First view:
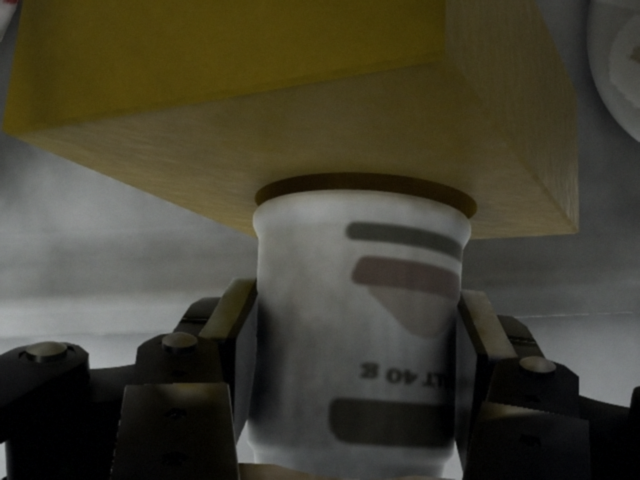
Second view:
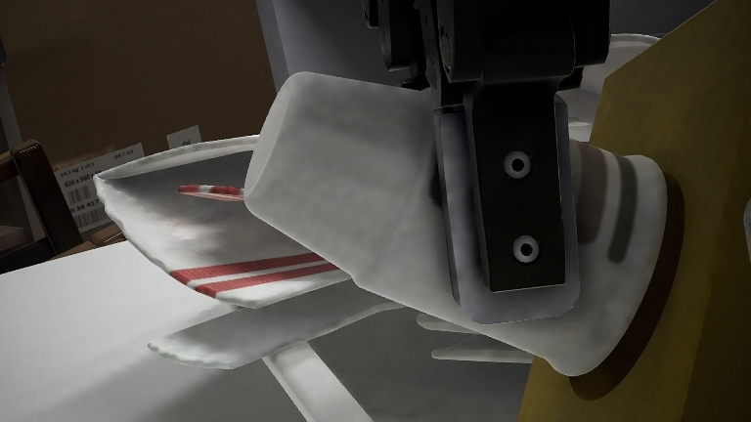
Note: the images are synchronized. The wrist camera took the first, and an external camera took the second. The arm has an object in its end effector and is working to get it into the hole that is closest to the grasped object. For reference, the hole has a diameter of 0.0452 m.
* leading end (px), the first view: [361, 220]
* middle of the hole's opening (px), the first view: [364, 207]
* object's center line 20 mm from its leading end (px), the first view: [356, 319]
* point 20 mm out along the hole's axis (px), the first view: [360, 304]
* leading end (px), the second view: [610, 267]
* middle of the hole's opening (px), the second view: [623, 285]
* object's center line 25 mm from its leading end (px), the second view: [489, 222]
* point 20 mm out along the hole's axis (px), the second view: [527, 249]
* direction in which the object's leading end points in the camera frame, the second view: [0.92, 0.34, 0.21]
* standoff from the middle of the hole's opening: 3 mm
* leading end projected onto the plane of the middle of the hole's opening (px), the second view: [626, 274]
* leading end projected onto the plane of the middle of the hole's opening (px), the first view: [362, 204]
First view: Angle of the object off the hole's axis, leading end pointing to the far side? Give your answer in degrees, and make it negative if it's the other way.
0
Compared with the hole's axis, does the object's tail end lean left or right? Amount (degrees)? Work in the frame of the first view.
0°
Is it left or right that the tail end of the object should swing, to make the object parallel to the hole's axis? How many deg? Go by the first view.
0°
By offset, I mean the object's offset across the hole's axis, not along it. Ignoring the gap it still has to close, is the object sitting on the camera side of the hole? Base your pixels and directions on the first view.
Yes
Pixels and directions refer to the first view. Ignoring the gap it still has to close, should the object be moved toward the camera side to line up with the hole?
No
